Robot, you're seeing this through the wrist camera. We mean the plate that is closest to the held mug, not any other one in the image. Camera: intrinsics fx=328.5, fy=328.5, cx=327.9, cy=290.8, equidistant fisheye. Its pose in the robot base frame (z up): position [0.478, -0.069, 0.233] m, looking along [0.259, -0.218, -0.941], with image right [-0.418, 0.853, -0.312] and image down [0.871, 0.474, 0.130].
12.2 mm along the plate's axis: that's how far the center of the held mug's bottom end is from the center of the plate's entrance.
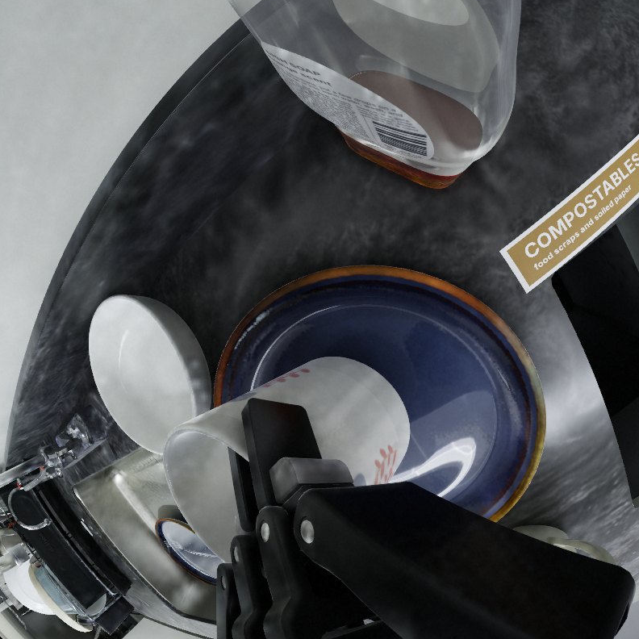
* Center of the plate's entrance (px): (365, 446)
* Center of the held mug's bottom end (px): (343, 421)
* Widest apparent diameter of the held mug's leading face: 136 px
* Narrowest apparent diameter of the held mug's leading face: 109 px
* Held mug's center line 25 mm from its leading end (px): (321, 441)
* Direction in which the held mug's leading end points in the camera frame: [0.48, -0.09, 0.87]
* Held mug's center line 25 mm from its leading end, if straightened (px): (329, 444)
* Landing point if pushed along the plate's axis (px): (348, 412)
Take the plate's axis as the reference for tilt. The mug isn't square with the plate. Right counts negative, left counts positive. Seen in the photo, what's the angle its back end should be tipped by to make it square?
-10.4°
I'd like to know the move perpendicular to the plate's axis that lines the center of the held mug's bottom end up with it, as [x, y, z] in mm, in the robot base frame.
[16.2, 21.2, 0.0]
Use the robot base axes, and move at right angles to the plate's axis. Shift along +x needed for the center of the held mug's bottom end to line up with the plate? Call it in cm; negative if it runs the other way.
1.62
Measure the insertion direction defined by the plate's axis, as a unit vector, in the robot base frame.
[0.00, 0.00, -1.00]
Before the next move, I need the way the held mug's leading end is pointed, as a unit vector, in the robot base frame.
[-0.05, 0.18, -0.98]
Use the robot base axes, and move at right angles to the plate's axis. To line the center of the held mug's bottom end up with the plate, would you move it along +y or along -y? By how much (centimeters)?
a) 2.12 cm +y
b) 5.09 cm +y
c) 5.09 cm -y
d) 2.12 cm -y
a
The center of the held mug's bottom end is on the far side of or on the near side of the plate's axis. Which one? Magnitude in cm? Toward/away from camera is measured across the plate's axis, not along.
1.87 cm to the near side
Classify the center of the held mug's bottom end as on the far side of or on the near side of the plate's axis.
Near side
